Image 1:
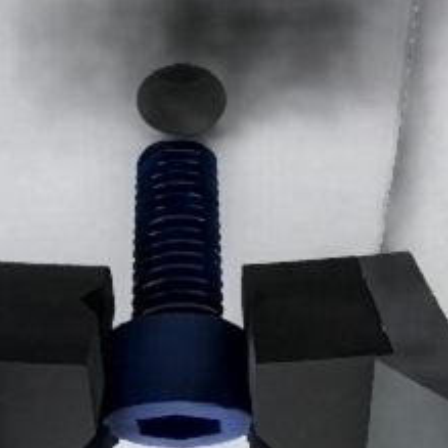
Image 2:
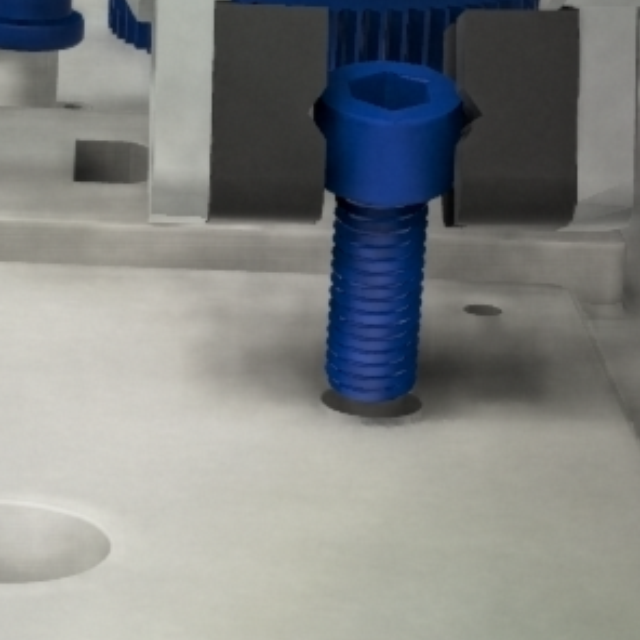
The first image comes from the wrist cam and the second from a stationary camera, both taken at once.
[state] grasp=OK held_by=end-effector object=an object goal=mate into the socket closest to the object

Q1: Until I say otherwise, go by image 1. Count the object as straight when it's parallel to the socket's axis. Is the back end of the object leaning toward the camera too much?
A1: No
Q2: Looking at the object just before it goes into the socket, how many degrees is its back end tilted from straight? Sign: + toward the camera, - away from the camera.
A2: -11°
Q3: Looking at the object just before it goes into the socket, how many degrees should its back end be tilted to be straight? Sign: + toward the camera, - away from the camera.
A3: +11°
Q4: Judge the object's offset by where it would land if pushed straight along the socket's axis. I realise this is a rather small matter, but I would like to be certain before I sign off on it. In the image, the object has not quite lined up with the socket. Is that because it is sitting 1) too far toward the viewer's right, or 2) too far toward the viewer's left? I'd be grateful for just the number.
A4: 2
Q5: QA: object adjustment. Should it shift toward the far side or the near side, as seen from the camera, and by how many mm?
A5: Near side, 4.8 mm
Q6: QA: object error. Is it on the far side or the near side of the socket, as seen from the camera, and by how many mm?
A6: Far side, 4.8 mm
